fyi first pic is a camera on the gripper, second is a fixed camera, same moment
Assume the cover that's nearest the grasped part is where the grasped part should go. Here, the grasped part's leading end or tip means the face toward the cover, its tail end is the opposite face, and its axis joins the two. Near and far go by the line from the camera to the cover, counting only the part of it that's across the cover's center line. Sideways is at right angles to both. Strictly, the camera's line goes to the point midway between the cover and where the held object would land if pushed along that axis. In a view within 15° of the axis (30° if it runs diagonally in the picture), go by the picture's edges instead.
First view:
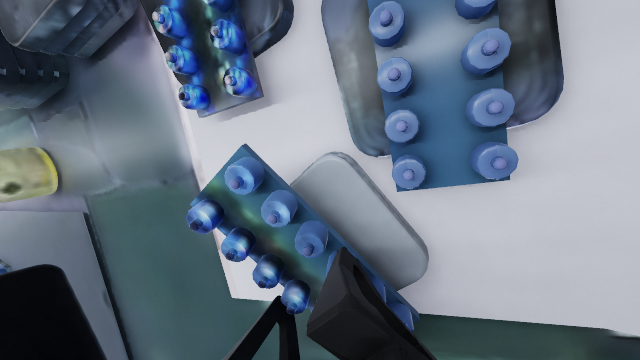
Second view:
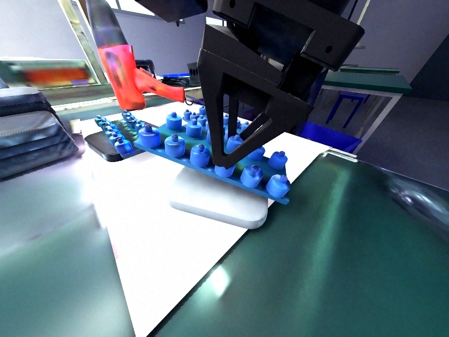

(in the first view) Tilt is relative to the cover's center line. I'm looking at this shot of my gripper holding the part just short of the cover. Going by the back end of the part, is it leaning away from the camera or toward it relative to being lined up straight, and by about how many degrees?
Away from the camera, 4°
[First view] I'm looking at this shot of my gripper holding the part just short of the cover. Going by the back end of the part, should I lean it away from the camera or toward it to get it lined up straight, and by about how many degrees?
Toward the camera, 4°
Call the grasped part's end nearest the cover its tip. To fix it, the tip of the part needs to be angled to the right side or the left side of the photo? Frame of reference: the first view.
It needs to be angled to the right side.
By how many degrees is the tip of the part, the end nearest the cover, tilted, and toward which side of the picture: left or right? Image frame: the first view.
12° to the left
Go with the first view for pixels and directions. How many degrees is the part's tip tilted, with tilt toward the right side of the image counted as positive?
-12°
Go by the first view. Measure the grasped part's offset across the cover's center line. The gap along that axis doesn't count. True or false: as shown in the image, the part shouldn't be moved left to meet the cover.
True
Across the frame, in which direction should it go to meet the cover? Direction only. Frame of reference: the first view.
right
